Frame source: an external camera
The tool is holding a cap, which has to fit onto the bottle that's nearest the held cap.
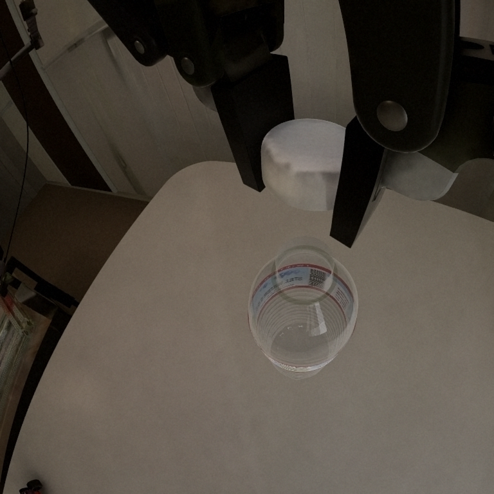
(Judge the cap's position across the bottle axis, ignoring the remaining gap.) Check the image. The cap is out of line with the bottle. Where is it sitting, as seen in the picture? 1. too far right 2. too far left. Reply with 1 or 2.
1
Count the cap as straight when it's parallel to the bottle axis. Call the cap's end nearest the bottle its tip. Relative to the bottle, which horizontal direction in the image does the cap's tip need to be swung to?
Right
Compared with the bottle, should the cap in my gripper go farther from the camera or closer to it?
It should go closer to the camera.
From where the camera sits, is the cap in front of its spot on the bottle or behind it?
behind
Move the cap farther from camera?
No
